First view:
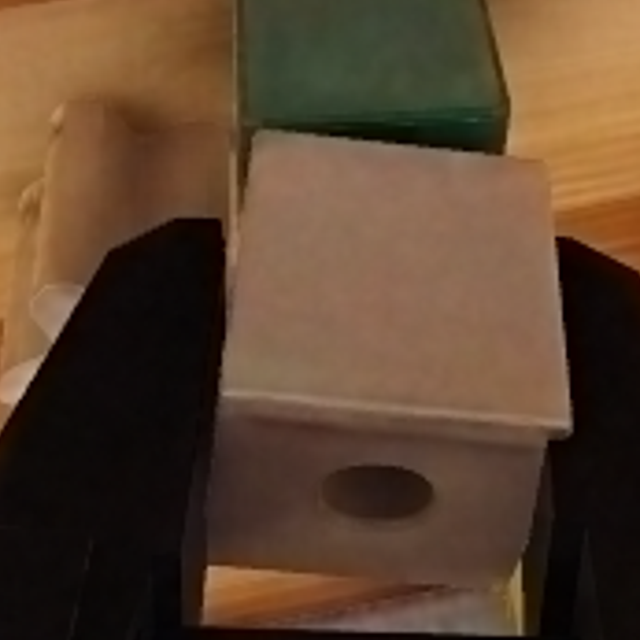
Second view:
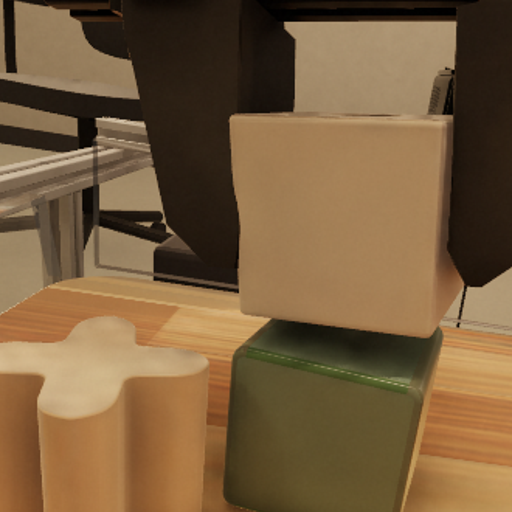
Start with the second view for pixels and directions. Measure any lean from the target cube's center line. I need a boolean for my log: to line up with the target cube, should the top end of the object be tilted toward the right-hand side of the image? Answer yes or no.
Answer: yes

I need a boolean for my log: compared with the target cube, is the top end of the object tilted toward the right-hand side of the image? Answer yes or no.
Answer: no

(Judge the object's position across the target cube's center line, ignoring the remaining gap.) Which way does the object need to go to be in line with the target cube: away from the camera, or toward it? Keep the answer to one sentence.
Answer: It needs to go toward the camera.

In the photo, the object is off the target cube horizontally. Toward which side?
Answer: The right side

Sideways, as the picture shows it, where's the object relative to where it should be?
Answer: Too far right
